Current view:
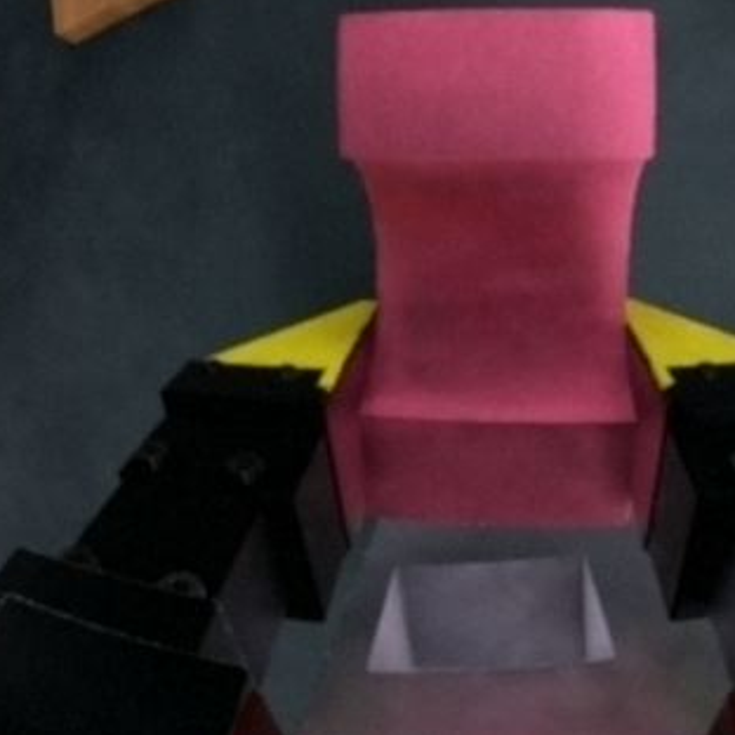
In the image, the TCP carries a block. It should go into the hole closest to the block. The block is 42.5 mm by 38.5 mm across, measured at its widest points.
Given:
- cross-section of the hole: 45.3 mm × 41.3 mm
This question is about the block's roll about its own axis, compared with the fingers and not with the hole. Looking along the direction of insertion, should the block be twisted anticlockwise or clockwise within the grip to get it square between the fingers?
anticlockwise
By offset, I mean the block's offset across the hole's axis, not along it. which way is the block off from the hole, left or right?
right
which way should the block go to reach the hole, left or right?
left
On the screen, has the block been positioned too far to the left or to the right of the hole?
It has been positioned too far to the right.
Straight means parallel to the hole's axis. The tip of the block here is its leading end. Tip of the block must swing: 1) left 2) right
2
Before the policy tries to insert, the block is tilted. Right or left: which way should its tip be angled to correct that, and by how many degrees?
Right, 4 degrees
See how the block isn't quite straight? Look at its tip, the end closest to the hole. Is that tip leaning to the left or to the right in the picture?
Left
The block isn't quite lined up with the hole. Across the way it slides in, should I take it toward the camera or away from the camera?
away
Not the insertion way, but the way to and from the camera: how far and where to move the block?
3.1 mm farther from the camera
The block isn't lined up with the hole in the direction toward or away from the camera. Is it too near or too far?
Too near
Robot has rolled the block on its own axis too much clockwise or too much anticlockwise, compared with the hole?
clockwise
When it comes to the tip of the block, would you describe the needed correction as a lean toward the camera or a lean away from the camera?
Toward
